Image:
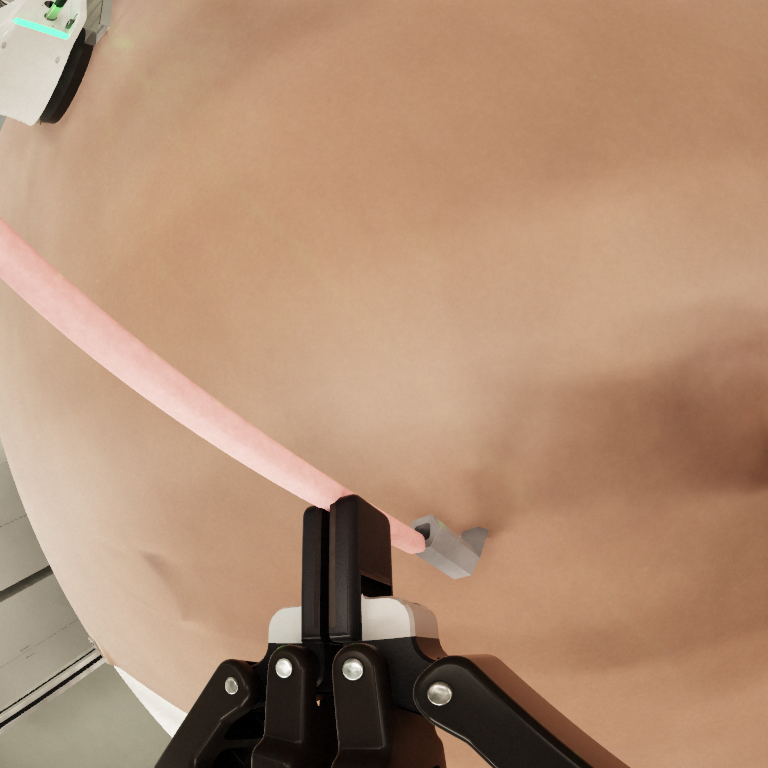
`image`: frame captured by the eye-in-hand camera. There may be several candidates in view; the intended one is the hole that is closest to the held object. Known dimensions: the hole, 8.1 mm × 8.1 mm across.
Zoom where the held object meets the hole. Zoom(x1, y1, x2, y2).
zoom(360, 510, 460, 610)
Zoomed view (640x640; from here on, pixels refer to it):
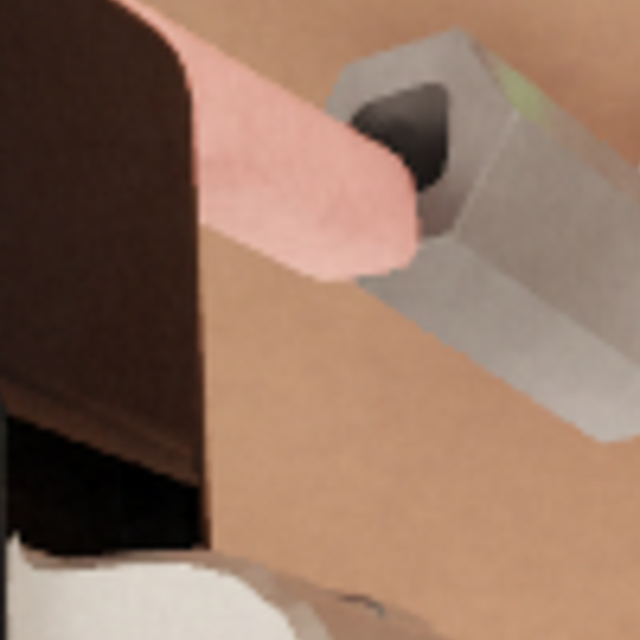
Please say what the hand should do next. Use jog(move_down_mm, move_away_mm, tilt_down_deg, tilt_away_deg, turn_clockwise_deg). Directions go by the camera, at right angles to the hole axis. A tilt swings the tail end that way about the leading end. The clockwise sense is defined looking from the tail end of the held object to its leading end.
jog(-5.0, 3.9, -3, 19, 1)
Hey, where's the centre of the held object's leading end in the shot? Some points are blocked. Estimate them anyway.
(372, 225)
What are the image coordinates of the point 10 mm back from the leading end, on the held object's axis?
(307, 191)
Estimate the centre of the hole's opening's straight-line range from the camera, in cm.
16.3 cm
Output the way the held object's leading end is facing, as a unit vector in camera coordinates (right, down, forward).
[0.45, 0.54, 0.71]
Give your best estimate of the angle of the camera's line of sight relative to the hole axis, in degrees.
45.3
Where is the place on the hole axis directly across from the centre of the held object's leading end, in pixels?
(384, 136)
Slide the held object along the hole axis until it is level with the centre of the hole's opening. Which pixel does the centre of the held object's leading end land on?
(384, 233)
